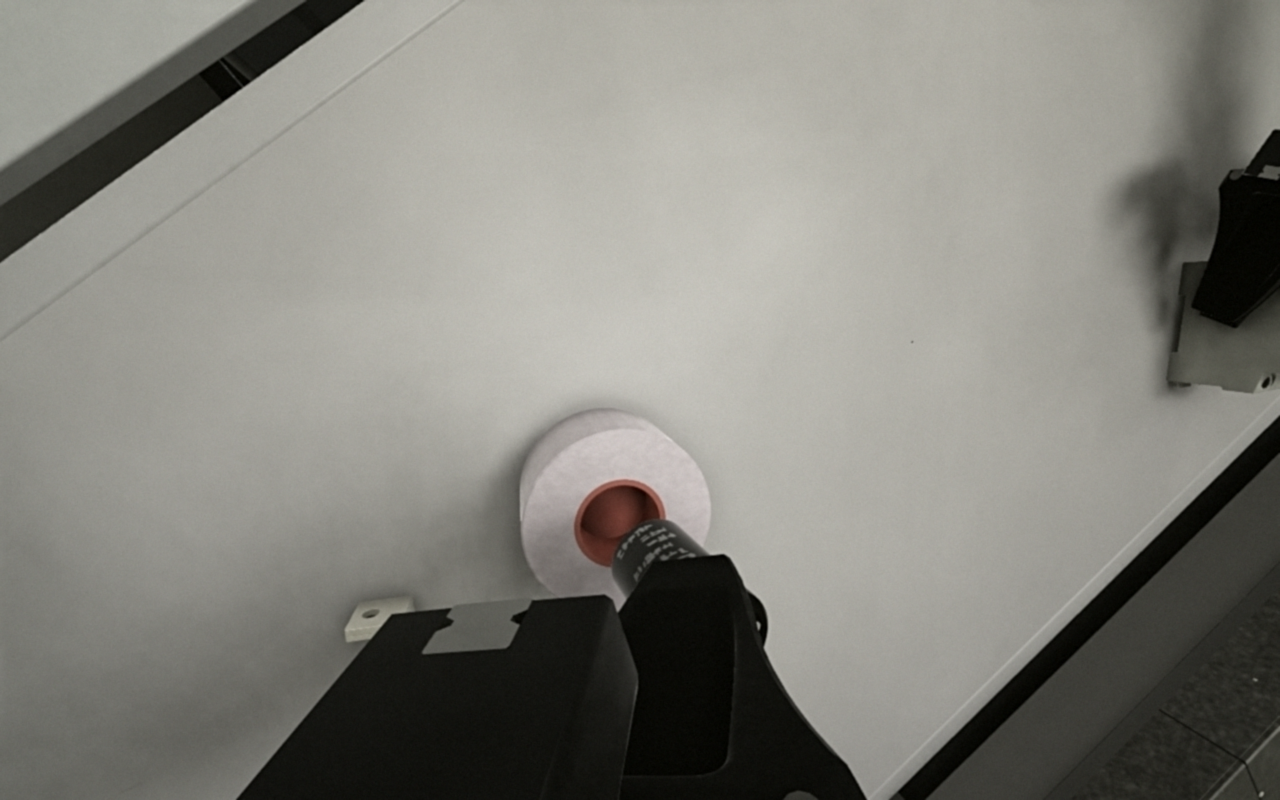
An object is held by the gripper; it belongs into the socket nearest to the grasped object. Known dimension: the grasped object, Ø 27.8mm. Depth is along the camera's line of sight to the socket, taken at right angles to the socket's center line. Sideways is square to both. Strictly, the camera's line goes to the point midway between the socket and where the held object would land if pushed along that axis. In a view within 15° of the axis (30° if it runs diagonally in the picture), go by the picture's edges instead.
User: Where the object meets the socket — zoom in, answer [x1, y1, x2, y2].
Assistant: [530, 430, 750, 650]
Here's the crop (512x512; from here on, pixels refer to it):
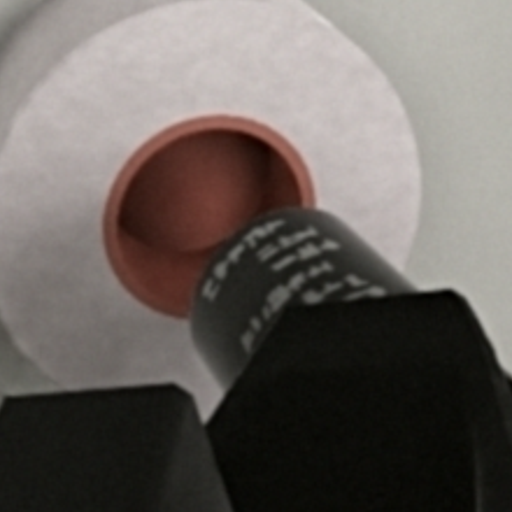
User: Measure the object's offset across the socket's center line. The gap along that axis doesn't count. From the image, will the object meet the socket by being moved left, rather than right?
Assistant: Yes
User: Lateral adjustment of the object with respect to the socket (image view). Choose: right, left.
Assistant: Left
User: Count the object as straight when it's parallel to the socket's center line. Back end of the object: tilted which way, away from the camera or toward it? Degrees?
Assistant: Away from the camera, 5°
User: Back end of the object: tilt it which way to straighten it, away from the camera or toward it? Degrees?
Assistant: Toward the camera, 5°
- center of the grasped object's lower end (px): [279, 296]
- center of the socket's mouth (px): [211, 218]
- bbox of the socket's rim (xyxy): [116, 128, 302, 307]
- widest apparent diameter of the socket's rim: 193 px
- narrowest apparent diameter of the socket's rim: 171 px
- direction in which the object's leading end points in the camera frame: [-0.40, -0.19, 0.90]
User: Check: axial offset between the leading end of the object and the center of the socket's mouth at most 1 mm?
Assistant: no
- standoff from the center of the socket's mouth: 31.8 mm
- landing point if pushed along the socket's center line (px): [228, 203]
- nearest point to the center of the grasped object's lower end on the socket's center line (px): [259, 314]
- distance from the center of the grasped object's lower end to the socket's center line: 3.8 mm
